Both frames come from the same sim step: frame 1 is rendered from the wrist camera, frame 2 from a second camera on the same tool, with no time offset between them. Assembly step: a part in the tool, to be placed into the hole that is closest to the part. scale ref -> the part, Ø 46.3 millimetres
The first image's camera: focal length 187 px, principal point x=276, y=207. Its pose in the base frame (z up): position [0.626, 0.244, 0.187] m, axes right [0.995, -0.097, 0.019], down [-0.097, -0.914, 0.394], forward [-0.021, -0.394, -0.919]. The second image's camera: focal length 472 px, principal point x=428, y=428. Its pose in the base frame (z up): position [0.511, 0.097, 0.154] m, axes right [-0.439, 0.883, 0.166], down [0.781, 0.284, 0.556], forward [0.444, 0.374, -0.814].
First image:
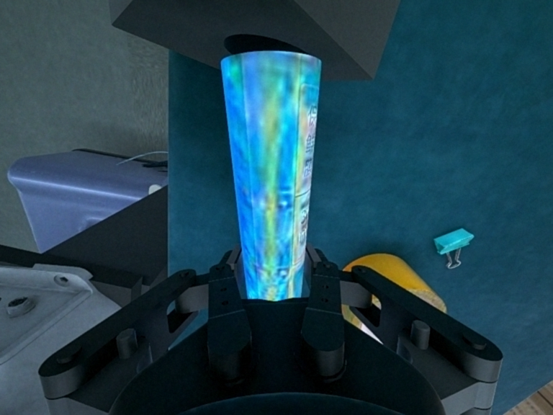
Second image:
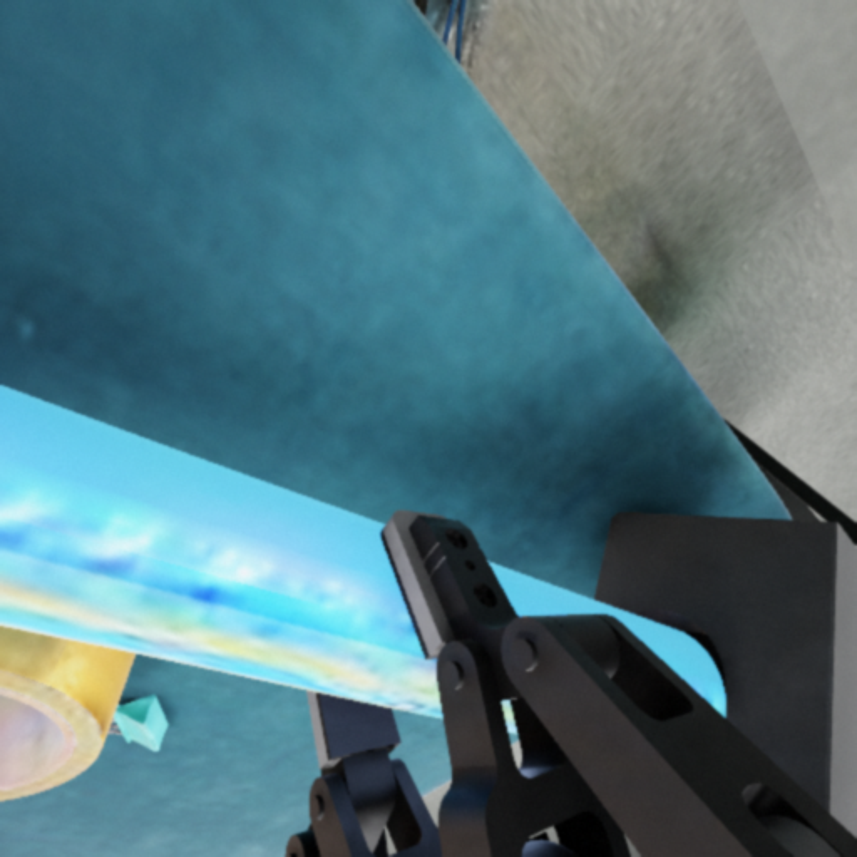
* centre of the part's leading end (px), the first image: x=271, y=63
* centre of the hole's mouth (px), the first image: x=272, y=58
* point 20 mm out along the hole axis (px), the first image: x=265, y=102
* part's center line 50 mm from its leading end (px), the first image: x=272, y=168
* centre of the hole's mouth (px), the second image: x=658, y=671
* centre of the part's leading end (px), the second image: x=665, y=692
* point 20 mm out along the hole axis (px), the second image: x=633, y=658
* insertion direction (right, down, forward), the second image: [0.72, 0.50, 0.49]
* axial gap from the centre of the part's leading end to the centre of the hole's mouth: 0.0044 m
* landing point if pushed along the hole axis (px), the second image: x=671, y=694
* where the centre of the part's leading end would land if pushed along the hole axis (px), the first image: x=273, y=52
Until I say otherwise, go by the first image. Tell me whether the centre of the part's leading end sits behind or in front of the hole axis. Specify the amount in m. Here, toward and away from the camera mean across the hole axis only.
in front, 0.0091 m
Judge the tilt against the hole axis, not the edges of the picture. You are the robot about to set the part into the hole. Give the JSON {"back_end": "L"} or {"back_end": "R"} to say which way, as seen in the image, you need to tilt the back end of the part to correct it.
{"back_end": "L"}
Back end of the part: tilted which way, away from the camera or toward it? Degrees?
Away from the camera, 3°
